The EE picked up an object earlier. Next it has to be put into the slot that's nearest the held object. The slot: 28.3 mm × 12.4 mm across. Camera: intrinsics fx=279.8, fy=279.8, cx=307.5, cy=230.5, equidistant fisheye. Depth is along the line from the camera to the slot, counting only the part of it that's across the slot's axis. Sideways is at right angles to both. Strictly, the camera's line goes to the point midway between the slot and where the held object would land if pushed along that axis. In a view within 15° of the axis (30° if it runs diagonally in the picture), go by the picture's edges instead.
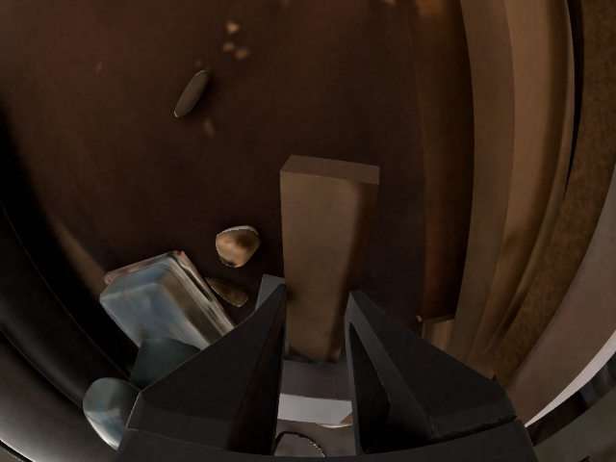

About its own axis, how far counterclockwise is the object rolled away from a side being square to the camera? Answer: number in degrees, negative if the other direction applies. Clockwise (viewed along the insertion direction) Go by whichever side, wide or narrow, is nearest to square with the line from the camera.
-7
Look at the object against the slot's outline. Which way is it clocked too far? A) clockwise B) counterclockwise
A
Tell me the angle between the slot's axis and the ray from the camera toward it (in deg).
36
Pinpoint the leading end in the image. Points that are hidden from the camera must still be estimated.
(315, 351)
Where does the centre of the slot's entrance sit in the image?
(303, 354)
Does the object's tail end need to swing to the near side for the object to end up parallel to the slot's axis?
No
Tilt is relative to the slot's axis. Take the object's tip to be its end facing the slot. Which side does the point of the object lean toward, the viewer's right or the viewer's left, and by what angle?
The viewer's right, 10°
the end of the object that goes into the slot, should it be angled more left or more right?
left
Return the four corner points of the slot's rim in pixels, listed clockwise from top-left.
(280, 341), (325, 349), (326, 366), (278, 358)
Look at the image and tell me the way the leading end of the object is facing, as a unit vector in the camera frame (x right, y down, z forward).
[-0.02, 0.77, 0.64]
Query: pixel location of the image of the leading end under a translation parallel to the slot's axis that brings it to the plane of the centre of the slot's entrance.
(312, 356)
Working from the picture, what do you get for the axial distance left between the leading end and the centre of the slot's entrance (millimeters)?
6.1
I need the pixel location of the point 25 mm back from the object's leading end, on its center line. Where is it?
(317, 329)
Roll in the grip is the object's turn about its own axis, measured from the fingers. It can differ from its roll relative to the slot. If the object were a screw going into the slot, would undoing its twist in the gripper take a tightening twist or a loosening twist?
It would take a loosening twist of 12 degrees.
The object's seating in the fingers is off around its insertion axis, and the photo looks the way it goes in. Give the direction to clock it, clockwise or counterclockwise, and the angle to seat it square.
counterclockwise, 12°
